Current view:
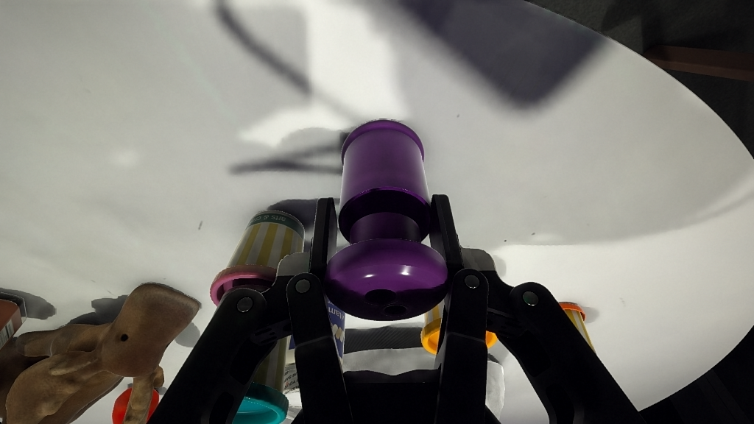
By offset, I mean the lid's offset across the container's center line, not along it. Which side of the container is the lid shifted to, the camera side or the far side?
The camera side, 5 mm.

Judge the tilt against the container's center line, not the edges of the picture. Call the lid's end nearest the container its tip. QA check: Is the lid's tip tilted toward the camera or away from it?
The tip is tilted 7° toward the camera.
